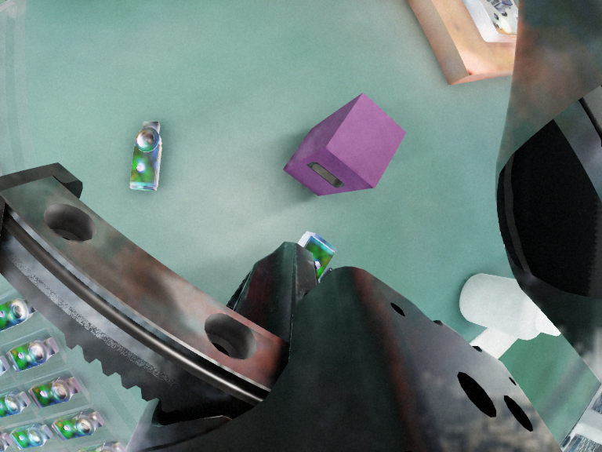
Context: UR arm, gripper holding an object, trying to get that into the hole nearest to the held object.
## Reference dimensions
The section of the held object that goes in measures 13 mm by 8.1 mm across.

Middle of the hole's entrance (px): (326, 175)
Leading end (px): (322, 240)
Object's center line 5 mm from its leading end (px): (315, 251)
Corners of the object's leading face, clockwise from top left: (305, 230), (314, 232), (338, 250), (328, 247)
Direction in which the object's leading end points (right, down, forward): [0.54, -0.83, 0.15]
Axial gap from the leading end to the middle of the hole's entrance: 24.2 mm
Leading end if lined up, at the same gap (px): (294, 224)
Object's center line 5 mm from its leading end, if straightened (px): (315, 251)
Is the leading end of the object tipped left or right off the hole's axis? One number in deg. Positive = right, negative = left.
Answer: 1
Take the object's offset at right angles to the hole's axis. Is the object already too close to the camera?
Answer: Yes
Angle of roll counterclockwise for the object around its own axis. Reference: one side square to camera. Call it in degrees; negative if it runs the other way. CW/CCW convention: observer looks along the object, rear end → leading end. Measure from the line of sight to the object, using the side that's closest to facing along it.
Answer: -27
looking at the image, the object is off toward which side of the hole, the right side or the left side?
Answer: the right side
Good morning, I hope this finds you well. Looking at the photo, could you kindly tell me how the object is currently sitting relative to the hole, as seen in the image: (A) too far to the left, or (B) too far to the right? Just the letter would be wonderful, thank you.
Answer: B
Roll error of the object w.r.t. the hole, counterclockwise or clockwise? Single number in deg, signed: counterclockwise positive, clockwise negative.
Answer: -5
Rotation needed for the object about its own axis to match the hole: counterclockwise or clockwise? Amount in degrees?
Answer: Counterclockwise, 5 deg
